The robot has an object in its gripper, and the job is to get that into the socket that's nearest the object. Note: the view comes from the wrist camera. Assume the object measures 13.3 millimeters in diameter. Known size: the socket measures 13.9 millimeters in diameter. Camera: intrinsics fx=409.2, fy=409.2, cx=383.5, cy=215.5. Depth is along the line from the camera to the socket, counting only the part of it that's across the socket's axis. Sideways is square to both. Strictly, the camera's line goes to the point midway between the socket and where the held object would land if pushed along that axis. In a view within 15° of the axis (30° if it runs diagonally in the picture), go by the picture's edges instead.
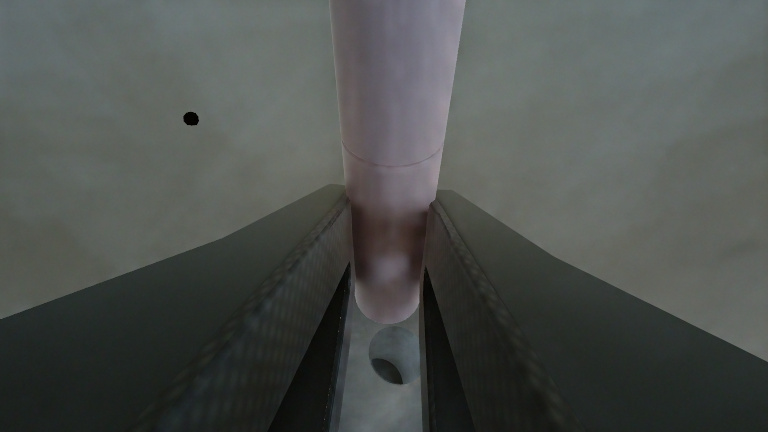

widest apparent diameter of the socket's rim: 60 px
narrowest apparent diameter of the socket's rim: 54 px
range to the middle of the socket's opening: 10.2 cm
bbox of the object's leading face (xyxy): [355, 268, 419, 325]
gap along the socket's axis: 19 mm
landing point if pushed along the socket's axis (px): (370, 332)
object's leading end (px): (387, 295)
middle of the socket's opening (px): (397, 354)
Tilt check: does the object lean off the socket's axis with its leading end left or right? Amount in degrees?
11° right
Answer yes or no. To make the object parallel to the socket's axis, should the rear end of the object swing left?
no
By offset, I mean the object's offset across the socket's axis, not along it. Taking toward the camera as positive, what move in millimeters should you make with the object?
1 mm
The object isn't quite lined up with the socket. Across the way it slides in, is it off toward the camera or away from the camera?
away
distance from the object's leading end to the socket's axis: 8 mm
